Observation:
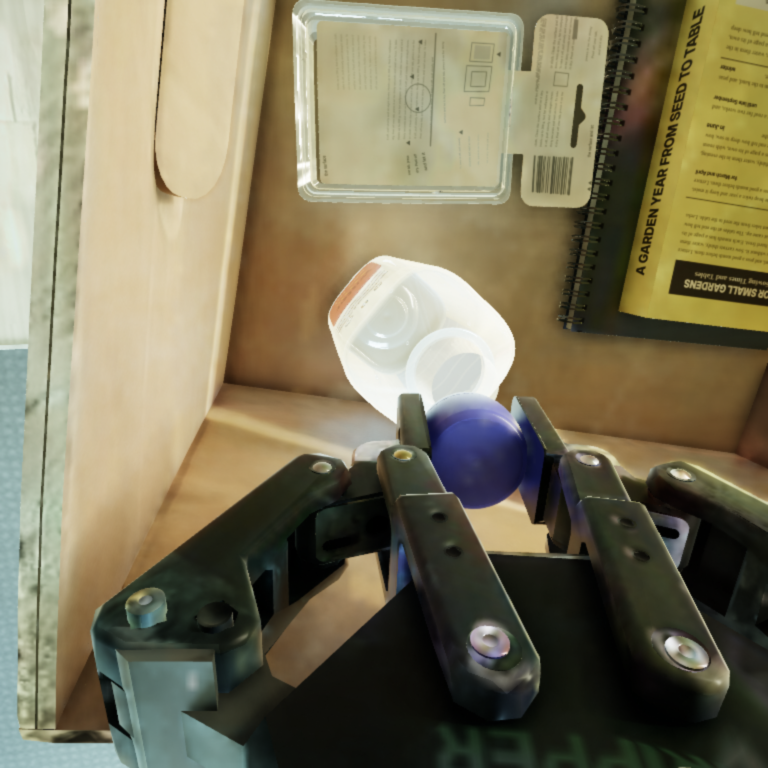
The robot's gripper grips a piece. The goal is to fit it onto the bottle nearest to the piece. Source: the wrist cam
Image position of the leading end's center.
[464, 437]

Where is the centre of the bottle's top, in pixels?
[466, 387]

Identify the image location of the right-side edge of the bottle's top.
[499, 385]

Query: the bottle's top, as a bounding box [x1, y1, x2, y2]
[432, 353, 499, 419]

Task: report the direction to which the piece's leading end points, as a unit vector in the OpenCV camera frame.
[0.00, -0.22, 0.98]

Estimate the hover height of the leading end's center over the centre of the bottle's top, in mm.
15 mm

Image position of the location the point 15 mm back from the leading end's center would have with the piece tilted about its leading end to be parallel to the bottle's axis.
[480, 455]

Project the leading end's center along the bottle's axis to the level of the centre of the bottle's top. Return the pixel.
[451, 421]

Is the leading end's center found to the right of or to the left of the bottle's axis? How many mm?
Left, 4 mm

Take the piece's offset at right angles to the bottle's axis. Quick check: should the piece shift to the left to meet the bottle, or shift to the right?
It should shift to the right.

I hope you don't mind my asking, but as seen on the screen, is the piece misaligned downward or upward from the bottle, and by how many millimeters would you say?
Downward, 12 mm

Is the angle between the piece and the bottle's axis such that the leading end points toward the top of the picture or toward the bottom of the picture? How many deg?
Down, 3°
